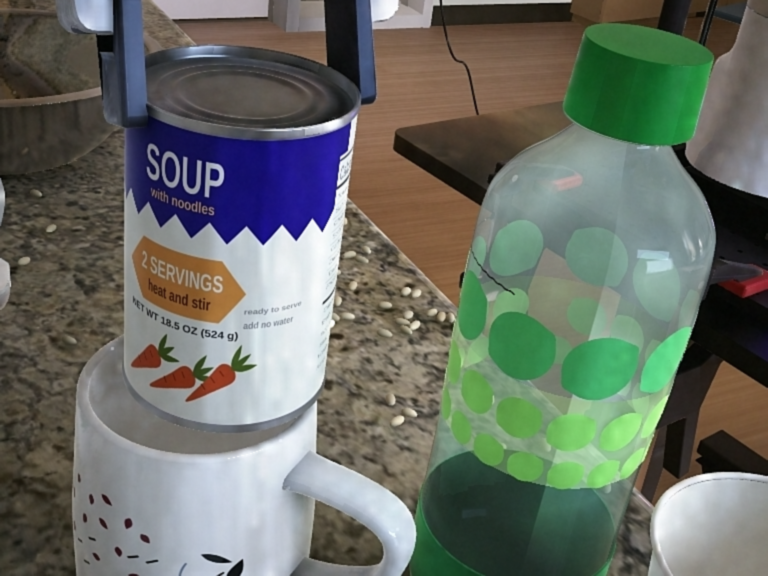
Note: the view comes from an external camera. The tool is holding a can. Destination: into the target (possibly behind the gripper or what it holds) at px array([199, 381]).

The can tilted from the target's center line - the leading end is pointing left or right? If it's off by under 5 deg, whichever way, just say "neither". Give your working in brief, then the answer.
Leading end at (225, 369)
50 mm back along its center line: (233, 253)
If it were straight, that would be at (230, 252)
The difference has a component of 2.4 px right
At about 2.89 px/mm, that's 2.4 / 2.89 = 0.8 mm
Its upper end leans asin(0.8 / 50) = 1° that way, so its leading end points left
Answer: neither
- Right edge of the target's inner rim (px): (308, 384)
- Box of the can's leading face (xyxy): [122, 315, 325, 433]
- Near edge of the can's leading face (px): (224, 433)
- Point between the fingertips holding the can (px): (248, 140)
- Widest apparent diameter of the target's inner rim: 221 px
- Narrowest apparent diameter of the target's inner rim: 130 px
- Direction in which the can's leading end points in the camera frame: [-0.13, 0.85, 0.51]
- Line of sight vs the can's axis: 54 deg
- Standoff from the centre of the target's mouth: 6.3 mm
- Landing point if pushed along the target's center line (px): (225, 383)
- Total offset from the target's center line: 9.5 mm
